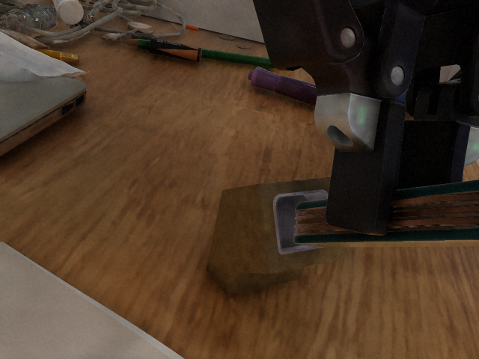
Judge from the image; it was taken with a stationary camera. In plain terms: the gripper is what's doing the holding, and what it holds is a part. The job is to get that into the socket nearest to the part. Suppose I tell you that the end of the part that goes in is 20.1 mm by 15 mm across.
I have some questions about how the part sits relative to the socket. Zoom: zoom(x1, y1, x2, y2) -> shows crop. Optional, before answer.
zoom(160, 79, 440, 359)
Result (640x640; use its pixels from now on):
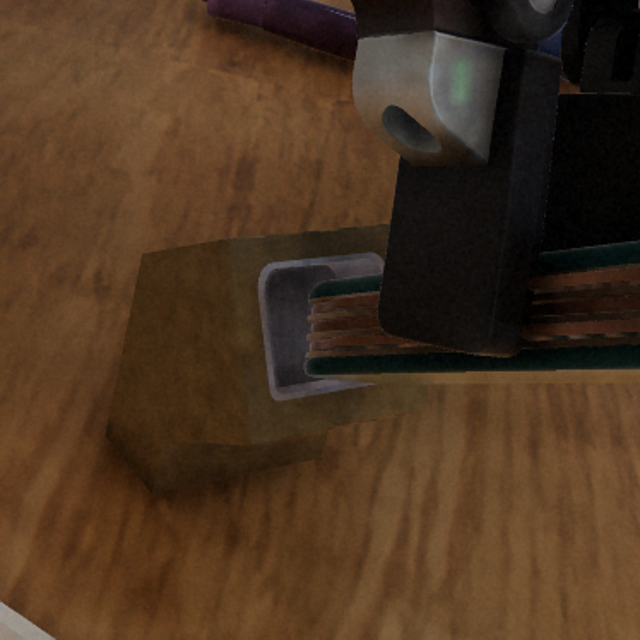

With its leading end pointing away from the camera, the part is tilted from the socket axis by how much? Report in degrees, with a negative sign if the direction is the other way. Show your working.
If it were straight, the part would be seen about 38° from end-on
It's seen about 37° from end-on
Its rear end leans 38 - 37 = 1° nearer to the camera, so its leading end points further from the camera
=> 1

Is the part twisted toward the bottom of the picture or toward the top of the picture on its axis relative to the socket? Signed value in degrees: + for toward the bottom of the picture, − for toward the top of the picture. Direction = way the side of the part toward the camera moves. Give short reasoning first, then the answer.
Across its leading end, its midline runs from (329, 380) to (333, 291)
Matched to the socket, that would run from (337, 380) to (325, 291)
So it's rolled about 12° toward the top of the picture
=> -12

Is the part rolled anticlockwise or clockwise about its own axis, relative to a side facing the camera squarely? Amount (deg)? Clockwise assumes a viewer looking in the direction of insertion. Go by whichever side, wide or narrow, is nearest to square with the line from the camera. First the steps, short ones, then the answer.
Across its leading end, its midline runs from (329, 380) to (333, 291)
Square to the camera, that would run from (334, 380) to (328, 291)
So it's rolled about 8° clockwise
=> Clockwise, 8 deg

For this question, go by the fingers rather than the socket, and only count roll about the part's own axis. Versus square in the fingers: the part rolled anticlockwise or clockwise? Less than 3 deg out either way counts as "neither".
neither

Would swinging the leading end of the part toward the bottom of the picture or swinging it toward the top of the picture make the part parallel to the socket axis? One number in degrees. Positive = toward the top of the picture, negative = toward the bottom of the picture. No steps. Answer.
0

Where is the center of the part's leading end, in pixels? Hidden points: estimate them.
(331, 335)

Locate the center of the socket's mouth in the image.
(330, 323)

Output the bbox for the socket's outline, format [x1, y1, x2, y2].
[261, 256, 396, 395]

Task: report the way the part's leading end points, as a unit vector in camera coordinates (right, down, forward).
[-0.50, 0.11, 0.86]

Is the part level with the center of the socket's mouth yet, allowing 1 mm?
Yes

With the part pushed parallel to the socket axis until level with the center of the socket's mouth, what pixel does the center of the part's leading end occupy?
(328, 335)
